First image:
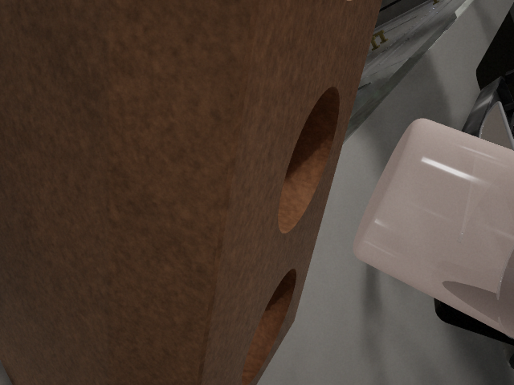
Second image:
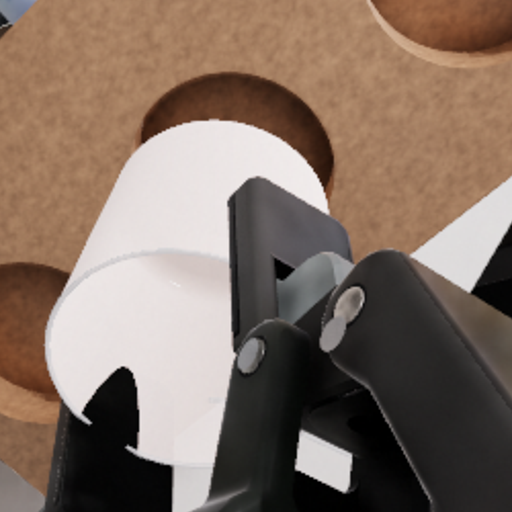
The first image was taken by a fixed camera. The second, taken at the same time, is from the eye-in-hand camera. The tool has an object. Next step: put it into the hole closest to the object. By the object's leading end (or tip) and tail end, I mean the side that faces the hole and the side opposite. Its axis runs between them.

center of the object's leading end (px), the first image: (381, 185)
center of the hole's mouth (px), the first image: (310, 162)
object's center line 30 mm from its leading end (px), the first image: (482, 229)
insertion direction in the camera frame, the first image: [-0.89, -0.34, 0.31]
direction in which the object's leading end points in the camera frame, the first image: [-0.90, -0.41, 0.15]
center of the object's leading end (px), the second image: (222, 208)
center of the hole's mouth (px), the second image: (231, 171)
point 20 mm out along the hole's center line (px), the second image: (223, 206)
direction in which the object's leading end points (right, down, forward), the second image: [0.12, -0.53, 0.84]
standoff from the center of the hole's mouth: 22.0 mm
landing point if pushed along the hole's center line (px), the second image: (231, 169)
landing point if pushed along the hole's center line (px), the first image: (310, 161)
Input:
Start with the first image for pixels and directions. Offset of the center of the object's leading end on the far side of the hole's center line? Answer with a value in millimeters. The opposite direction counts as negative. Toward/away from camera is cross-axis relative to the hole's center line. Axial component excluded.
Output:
-0.4
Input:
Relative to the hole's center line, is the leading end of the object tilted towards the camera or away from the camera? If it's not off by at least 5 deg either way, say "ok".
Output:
towards
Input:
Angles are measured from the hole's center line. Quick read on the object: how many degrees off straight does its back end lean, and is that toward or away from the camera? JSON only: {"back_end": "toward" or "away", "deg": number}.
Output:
{"back_end": "away", "deg": 8}
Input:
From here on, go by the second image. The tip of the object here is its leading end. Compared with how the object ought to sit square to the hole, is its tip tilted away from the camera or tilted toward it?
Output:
Toward it
